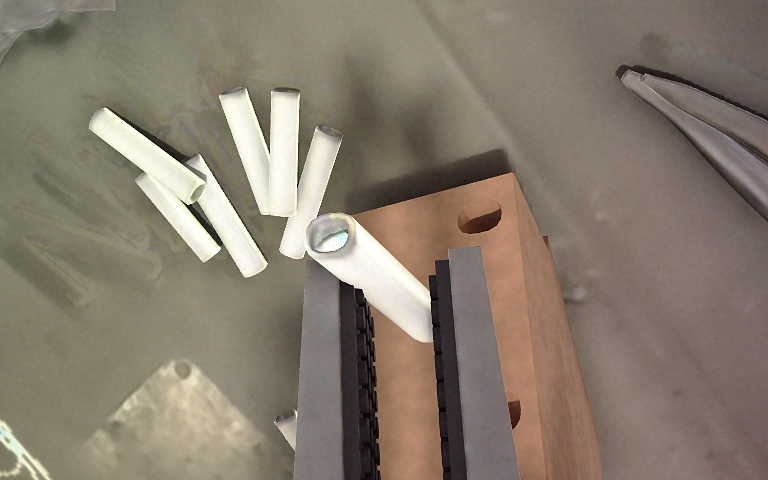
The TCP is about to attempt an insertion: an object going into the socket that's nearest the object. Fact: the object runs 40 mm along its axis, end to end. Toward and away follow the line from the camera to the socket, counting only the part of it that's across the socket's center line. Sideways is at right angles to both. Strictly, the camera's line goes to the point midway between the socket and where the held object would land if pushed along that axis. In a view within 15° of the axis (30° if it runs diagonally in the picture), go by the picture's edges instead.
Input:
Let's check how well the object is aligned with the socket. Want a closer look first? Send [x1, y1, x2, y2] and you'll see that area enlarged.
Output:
[290, 90, 680, 480]
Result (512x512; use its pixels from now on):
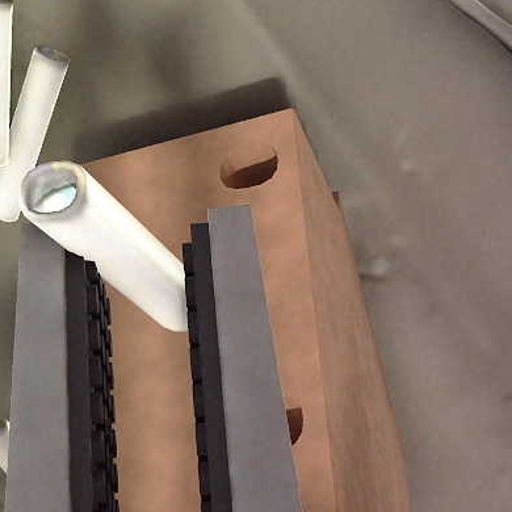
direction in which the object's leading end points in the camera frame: [0.37, 0.37, 0.85]
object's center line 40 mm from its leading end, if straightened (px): (51, 106)
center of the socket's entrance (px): (268, 423)
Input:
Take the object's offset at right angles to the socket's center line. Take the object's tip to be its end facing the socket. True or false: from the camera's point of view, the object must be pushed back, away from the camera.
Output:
True
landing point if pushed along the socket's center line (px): (278, 444)
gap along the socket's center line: 39.5 mm
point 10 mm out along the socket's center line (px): (248, 392)
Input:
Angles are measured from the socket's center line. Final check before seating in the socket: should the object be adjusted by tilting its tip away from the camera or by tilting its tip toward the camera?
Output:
It should be adjusted by tilting its tip 13.2° toward the camera.
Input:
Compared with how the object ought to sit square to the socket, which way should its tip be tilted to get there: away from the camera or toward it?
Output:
Toward it
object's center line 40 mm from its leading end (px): (52, 190)
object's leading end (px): (186, 308)
